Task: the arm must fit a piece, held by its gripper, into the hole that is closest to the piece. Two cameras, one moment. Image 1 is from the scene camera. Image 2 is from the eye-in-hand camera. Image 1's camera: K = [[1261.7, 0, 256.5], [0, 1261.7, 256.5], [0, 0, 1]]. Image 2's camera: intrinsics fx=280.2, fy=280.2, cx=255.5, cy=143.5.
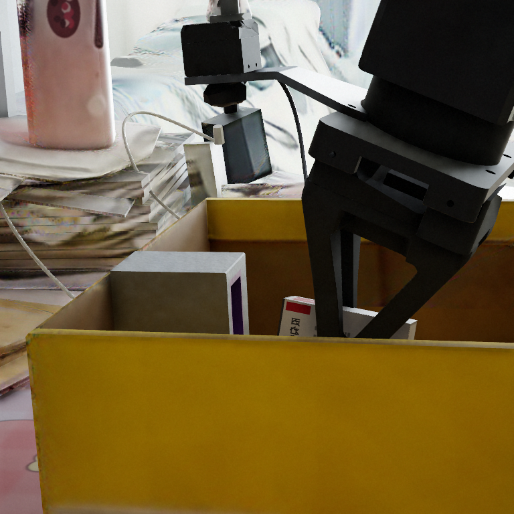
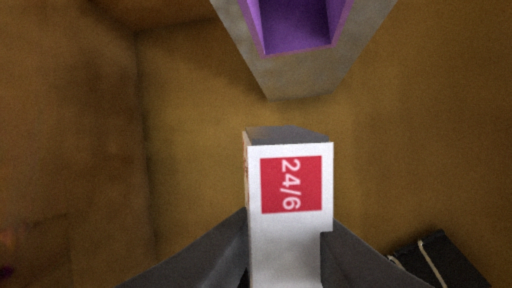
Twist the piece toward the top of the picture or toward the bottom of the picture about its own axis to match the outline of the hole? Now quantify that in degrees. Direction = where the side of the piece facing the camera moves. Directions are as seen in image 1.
11.7° down

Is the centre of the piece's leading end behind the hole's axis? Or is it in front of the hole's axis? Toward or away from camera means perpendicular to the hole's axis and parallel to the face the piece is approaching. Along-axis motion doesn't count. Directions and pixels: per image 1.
In front

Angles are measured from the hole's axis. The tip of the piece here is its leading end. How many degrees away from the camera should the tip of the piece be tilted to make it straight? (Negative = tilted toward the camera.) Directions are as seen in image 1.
-3.3°

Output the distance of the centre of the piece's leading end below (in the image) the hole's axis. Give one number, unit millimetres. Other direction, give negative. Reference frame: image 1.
+5.5

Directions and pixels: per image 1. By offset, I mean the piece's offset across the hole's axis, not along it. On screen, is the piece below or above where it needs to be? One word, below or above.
below

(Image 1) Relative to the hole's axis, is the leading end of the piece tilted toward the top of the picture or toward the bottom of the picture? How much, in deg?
9.8° up

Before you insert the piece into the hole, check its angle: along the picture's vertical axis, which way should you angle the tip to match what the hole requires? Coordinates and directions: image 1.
Down
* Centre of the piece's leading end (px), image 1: [282, 330]
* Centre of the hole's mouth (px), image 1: [237, 315]
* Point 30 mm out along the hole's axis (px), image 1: [307, 317]
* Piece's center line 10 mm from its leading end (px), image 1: [304, 335]
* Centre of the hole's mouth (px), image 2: [298, 24]
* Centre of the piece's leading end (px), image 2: [277, 130]
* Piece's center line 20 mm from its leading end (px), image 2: [279, 218]
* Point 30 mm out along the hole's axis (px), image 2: [316, 171]
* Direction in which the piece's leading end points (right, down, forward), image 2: [-0.03, -0.99, -0.13]
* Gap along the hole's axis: 20.6 mm
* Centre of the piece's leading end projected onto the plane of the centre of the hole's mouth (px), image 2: [266, 36]
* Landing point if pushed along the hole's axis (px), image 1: [233, 328]

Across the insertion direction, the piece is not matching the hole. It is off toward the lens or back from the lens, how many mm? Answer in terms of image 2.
Back from the lens, 3.6 mm.

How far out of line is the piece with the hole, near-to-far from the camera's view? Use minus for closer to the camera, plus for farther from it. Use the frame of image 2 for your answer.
+3.6 mm
